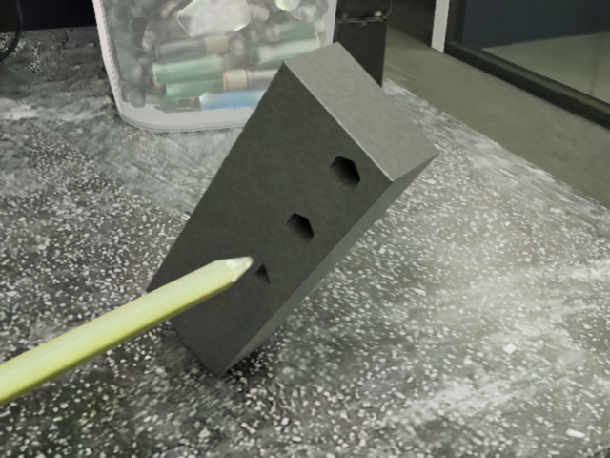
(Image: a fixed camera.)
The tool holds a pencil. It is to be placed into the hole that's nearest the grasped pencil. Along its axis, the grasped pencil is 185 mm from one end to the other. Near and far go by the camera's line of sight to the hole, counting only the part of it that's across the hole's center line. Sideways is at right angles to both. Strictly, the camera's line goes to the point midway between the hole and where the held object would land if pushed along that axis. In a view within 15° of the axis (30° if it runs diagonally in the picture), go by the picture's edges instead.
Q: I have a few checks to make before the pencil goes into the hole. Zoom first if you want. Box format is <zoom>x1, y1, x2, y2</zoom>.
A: <zoom>150, 180, 340, 370</zoom>
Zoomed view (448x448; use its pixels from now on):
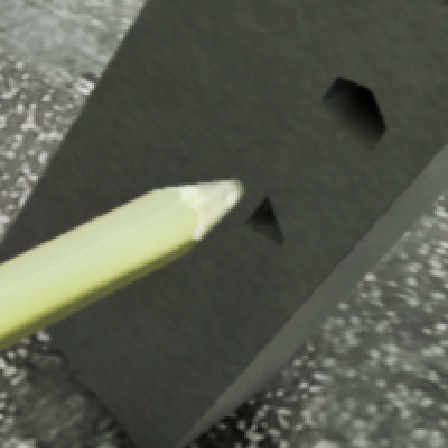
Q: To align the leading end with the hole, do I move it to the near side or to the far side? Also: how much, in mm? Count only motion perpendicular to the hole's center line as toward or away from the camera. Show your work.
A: Leading end at (239, 187), hole at (353, 114)
Gap along the axis ≈ 20.4 mm
Pushed straight in, it lands at (345, 122)
Its miss has a component of 11.1 px to the far side
Scale that way ≈ 5.35 px/mm
Offset = 11.1 / 5.35 = 2.1 mm
So: Near side, 2.1 mm
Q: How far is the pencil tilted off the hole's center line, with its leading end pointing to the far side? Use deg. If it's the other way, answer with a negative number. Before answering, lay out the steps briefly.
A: Leading end at (239, 187)
30 mm back along its center line: (44, 285)
If it were straight, that would be at (55, 300)
The difference has a component of 1.9 px to the far side
At about 4.98 px/mm, that's 1.9 / 4.98 = 0.4 mm
Its back end leans asin(0.4 / 30) = 1° that way, so its leading end points to the near side
So: -1
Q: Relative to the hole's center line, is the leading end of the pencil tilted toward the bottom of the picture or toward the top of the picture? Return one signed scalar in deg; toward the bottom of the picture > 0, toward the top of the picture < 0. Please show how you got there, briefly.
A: Leading end at (239, 187)
30 mm back along its center line: (44, 285)
If it were straight, that would be at (55, 300)
The difference has a component of 18.4 px toward the top of the picture
At about 9.26 px/mm, that's 18.4 / 9.26 = 2.0 mm
Its back end leans asin(2.0 / 30) = 4° that way, so its leading end points toward the bottom of the picture
So: 4
